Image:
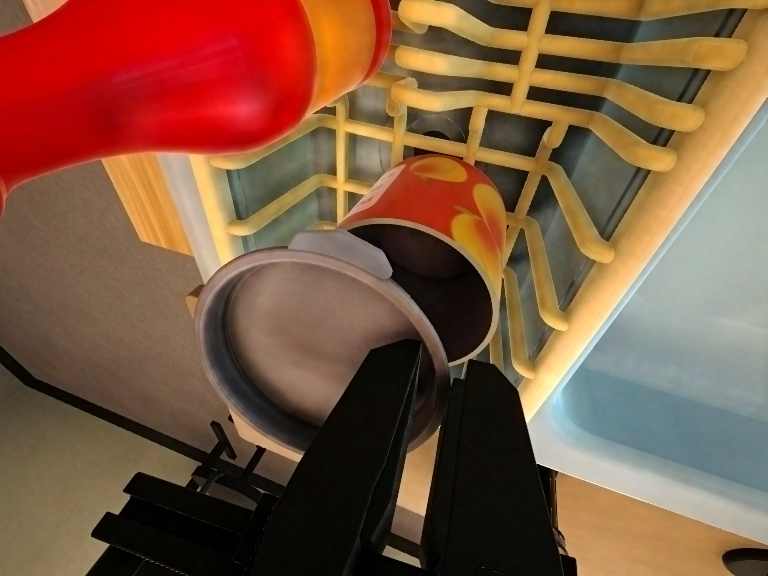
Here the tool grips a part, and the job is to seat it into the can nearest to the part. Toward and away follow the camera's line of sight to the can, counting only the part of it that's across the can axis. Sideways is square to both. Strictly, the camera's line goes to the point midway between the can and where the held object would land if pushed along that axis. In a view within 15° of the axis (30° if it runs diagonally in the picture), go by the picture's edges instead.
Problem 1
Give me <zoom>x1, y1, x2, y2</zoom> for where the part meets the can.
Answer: <zoom>90, 136, 530, 576</zoom>
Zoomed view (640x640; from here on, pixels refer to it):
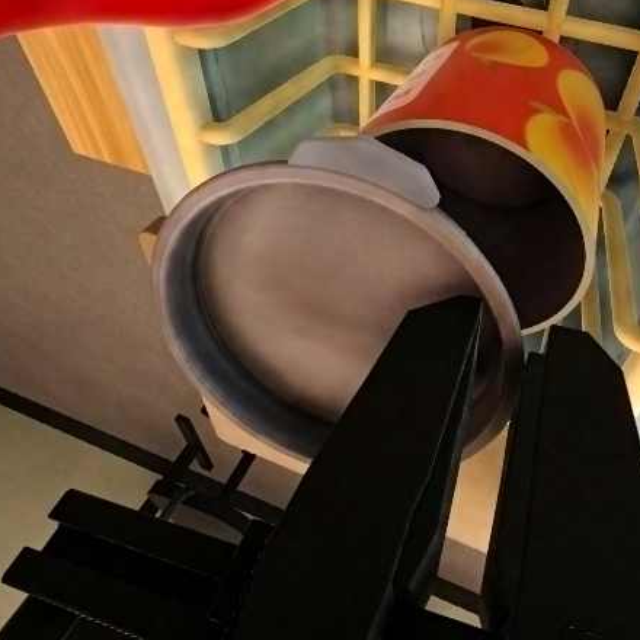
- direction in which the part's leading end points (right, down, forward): [0.22, -0.45, 0.87]
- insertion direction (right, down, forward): [0.32, -0.61, 0.72]
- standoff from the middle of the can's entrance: 29.5 mm
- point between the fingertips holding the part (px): (501, 354)

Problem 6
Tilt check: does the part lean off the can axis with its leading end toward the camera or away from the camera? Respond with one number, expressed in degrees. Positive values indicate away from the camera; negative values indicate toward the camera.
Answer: 14
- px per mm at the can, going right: 4.4
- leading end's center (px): (344, 315)

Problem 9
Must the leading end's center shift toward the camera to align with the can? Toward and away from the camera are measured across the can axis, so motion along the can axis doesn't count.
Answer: no
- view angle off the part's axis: 44 degrees
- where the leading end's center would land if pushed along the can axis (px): (402, 217)
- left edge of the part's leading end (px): (199, 242)
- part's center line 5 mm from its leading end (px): (333, 333)
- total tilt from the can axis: 14 degrees
